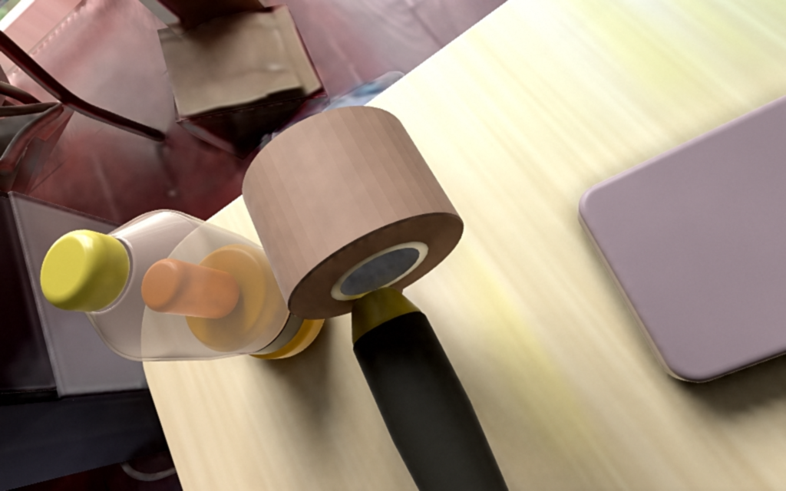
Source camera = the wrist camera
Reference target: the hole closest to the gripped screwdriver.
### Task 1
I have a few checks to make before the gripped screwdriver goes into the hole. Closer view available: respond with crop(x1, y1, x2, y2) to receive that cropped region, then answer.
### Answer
crop(290, 171, 610, 491)
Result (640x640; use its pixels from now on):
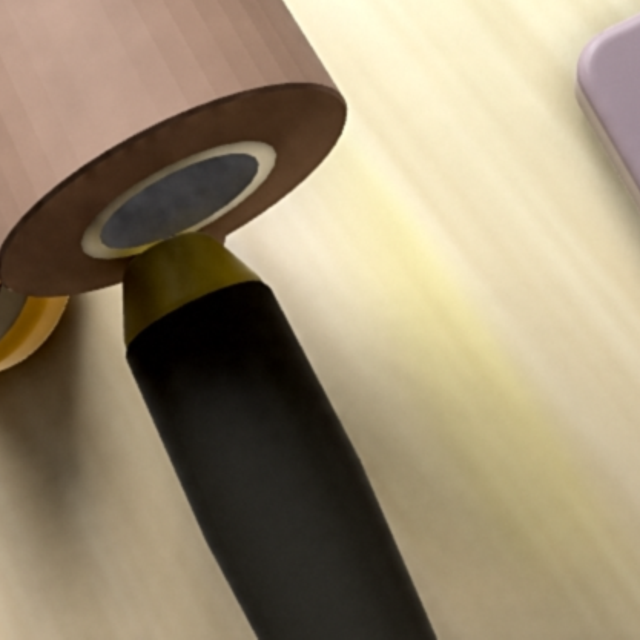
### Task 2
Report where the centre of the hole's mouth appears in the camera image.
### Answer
[181, 203]
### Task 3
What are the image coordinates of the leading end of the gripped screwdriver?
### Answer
[162, 246]
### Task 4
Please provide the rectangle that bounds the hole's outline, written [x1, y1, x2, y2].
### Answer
[99, 153, 259, 249]
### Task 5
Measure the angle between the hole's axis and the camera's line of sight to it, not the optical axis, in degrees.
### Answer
71.2
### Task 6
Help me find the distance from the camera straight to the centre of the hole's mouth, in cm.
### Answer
12.2 cm
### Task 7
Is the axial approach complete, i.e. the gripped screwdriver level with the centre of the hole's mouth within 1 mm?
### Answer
yes
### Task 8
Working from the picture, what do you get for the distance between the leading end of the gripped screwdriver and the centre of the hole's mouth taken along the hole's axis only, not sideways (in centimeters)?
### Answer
0.06
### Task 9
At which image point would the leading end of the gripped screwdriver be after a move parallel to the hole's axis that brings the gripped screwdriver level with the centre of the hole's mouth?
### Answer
[160, 243]
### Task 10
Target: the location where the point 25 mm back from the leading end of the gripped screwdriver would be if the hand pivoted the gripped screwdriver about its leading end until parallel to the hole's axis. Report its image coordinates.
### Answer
[238, 401]
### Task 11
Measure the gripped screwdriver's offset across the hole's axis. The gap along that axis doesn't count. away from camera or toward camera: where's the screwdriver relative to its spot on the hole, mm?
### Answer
away from camera, 12.3 mm
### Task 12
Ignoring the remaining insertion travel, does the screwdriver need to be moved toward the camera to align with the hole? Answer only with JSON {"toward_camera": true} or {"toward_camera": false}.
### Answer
{"toward_camera": true}
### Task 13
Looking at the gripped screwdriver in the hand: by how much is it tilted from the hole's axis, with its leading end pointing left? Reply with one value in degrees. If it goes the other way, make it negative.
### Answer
-0.7
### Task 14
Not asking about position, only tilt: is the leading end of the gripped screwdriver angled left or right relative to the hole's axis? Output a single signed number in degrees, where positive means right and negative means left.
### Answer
0.7
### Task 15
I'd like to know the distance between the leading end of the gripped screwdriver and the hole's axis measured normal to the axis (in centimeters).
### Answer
1.33
